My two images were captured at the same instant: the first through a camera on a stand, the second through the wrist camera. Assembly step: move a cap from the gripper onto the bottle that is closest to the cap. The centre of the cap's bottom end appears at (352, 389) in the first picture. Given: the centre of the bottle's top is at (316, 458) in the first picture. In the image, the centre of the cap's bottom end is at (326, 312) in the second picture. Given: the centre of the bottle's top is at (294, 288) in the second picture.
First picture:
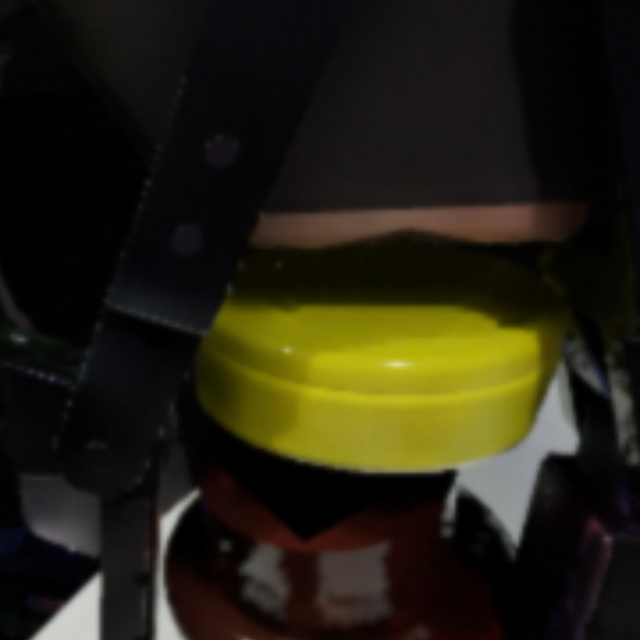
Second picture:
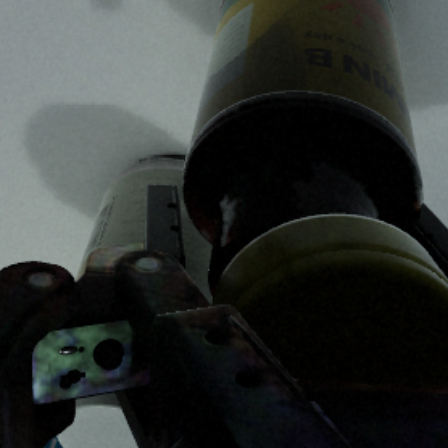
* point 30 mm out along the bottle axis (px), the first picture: (301, 282)
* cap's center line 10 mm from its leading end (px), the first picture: (364, 319)
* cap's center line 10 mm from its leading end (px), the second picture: (340, 353)
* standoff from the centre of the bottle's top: 8.1 mm
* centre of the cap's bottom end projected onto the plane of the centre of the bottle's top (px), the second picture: (325, 276)
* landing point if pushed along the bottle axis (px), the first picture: (354, 431)

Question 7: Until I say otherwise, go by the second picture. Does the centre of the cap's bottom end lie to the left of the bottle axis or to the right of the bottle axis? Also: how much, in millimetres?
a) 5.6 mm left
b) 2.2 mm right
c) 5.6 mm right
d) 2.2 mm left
c

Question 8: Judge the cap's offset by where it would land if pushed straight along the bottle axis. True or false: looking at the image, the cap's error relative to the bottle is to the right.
True

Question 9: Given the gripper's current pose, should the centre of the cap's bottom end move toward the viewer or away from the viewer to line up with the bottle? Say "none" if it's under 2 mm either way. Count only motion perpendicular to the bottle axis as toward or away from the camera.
away

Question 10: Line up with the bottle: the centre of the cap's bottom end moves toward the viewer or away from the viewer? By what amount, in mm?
4.1 mm away

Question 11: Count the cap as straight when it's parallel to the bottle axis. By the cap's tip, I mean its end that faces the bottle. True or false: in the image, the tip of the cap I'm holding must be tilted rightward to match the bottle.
True

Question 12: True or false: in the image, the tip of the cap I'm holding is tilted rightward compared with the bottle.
False

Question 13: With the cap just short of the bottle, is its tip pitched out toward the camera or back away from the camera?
Back away from the camera

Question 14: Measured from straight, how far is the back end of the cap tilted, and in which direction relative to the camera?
12°, toward the camera

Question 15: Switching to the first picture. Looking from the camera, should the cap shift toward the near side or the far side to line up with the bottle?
Near side

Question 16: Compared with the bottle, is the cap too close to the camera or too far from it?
Too far
